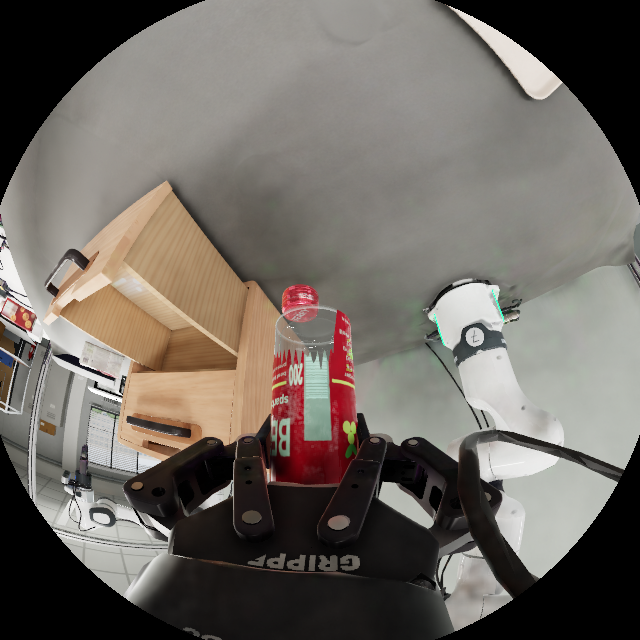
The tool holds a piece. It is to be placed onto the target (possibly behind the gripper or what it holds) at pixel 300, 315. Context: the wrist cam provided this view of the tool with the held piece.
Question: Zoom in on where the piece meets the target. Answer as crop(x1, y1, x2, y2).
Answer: crop(200, 270, 400, 470)
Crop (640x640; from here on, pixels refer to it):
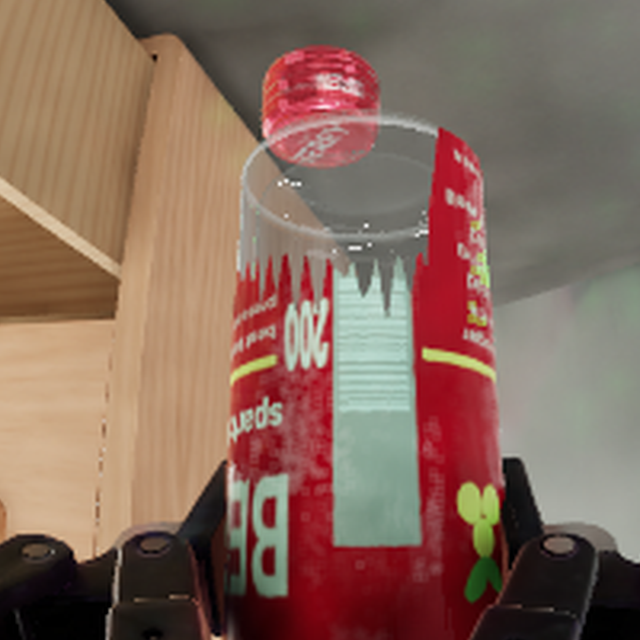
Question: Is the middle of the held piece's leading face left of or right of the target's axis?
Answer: right
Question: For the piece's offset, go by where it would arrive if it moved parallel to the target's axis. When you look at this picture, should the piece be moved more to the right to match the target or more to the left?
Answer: left
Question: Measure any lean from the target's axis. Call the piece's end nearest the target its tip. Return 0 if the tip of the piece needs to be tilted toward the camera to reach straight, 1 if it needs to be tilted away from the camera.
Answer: 0
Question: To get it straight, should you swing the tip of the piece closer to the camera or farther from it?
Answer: closer
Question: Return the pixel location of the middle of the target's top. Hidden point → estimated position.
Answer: x=320, y=144
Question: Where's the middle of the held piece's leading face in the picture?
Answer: x=360, y=169
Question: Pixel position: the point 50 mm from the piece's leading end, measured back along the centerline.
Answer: x=362, y=382
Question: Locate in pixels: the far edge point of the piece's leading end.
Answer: x=358, y=221
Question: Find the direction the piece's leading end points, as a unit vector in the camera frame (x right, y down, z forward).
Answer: [-0.02, -0.84, 0.54]
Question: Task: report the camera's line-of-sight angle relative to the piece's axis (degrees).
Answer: 58°
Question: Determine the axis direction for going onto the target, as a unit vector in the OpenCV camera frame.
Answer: [-0.02, -0.86, 0.50]
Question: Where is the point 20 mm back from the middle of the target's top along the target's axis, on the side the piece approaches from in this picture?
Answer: x=318, y=222
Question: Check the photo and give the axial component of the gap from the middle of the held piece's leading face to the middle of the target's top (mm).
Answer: 7 mm
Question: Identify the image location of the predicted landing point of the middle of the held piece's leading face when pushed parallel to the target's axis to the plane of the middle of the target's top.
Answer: x=360, y=145
